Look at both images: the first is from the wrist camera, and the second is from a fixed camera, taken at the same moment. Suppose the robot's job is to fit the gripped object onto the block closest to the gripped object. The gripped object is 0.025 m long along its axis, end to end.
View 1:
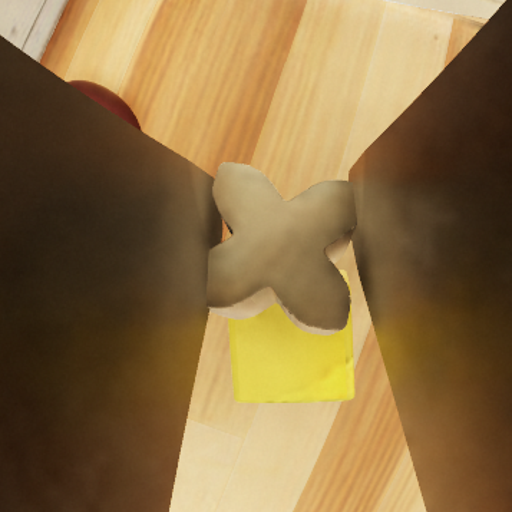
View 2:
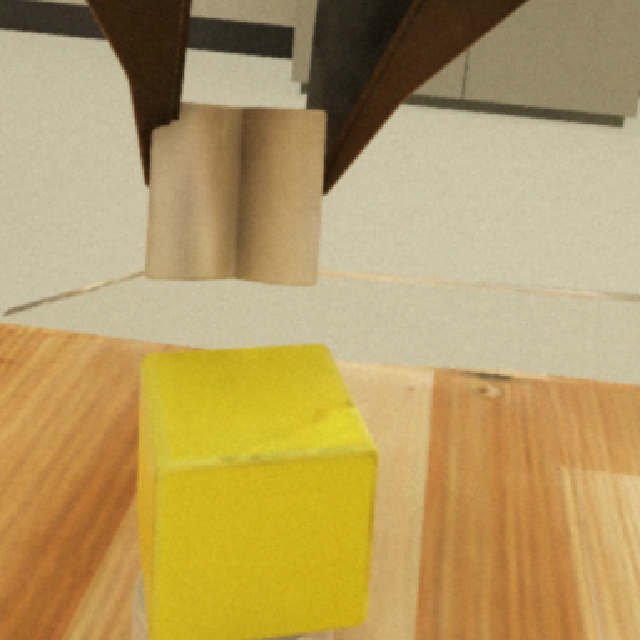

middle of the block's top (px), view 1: [290, 349]
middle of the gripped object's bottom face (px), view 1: [283, 270]
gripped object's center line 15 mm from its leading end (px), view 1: [280, 255]
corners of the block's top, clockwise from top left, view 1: [225, 289], [349, 285], [354, 401], [233, 404]
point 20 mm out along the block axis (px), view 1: [283, 380]
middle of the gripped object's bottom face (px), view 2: [235, 273]
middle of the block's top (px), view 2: [253, 396]
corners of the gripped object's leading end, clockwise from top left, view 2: [142, 279], [164, 262], [314, 269], [317, 287]
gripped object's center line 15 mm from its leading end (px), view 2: [240, 174]
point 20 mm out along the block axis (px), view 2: [260, 261]
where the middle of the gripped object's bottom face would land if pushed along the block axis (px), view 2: [233, 328]
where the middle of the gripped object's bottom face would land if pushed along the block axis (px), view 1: [286, 265]

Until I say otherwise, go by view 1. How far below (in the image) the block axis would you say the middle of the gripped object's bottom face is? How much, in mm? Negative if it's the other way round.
-20

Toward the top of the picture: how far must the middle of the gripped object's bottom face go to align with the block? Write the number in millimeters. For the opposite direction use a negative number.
-20

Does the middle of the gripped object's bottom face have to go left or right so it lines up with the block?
right

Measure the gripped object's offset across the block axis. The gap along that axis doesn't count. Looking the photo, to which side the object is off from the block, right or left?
Left

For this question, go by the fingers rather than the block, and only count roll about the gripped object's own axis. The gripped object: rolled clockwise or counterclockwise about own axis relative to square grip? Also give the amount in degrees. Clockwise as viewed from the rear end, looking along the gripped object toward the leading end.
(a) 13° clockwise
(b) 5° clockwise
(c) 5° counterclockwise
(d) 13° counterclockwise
a

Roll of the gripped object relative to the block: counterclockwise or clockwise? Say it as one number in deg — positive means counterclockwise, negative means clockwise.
-13

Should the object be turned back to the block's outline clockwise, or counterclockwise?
counterclockwise

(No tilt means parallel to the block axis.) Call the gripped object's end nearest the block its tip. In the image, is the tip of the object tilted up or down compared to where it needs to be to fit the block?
down

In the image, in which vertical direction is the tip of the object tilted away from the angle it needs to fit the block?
Down
